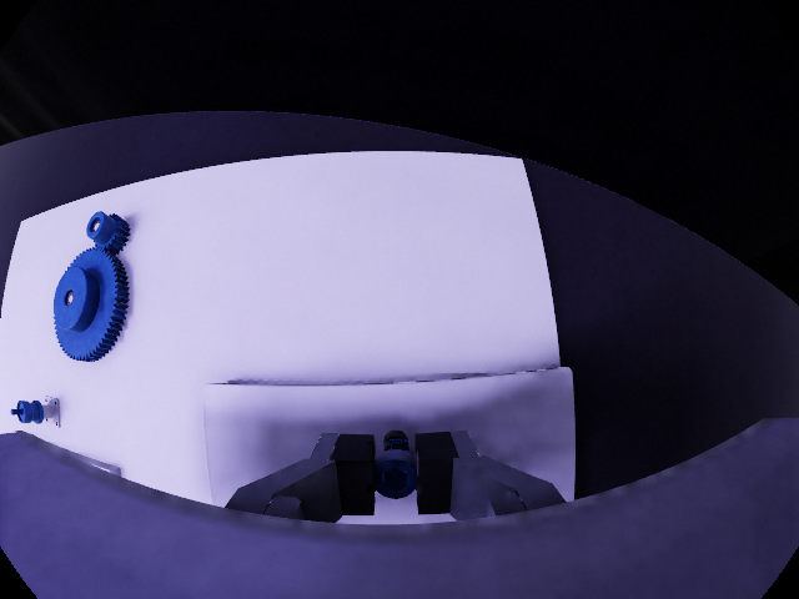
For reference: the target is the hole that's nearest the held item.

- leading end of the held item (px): [397, 444]
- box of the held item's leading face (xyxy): [385, 433, 408, 454]
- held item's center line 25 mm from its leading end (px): [395, 475]
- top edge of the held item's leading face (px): [397, 433]
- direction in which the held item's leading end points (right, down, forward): [0.01, 0.09, 1.00]
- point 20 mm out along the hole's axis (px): [400, 455]
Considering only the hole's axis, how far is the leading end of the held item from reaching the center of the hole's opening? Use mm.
Unclear when looking along the axis: about 2 to 15 mm. A side view would help.
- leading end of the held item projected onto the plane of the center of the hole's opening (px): [396, 440]
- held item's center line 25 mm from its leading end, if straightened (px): [403, 462]
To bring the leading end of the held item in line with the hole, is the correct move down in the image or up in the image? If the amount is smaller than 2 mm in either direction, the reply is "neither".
neither
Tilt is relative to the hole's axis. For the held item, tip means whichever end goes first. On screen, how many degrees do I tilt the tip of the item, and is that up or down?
9°, down
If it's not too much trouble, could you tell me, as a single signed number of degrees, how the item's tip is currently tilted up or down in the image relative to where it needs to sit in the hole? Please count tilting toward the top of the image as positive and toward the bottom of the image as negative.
+9°
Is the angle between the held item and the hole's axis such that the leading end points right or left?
right
